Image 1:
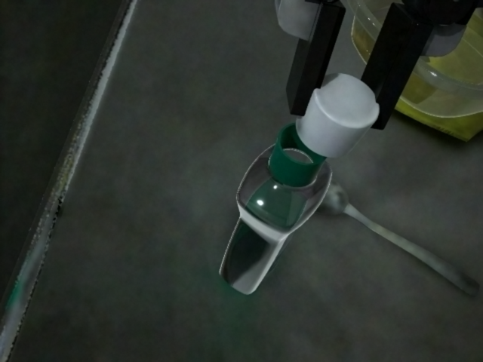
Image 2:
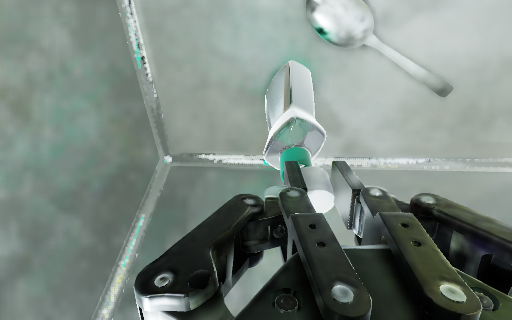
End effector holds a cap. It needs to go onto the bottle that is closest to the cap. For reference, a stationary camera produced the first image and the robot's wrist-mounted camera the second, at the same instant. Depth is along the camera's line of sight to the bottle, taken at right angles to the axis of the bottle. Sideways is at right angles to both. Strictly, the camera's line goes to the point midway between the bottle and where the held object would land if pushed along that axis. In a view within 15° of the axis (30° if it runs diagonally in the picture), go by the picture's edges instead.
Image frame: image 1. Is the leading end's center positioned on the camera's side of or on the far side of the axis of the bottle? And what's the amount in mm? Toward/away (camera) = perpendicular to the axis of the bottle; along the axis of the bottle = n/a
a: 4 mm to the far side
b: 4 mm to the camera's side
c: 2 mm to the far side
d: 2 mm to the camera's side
a
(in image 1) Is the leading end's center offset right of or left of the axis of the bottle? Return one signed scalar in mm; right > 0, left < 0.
5
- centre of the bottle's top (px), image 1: x=303, y=143
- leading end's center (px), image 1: x=325, y=130
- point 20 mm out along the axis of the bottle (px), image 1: x=320, y=106
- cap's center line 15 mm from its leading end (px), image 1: x=343, y=104
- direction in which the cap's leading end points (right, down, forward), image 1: [-0.22, 0.48, 0.85]
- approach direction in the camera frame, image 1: [-0.14, 0.52, 0.84]
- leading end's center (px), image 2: x=308, y=180
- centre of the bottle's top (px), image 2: x=296, y=175
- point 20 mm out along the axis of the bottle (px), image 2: x=299, y=199
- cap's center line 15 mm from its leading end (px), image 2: x=313, y=199
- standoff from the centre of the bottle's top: 6 mm
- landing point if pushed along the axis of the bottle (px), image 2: x=307, y=172
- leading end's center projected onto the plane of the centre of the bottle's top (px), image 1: x=320, y=141
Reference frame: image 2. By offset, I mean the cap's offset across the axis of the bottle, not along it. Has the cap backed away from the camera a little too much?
No
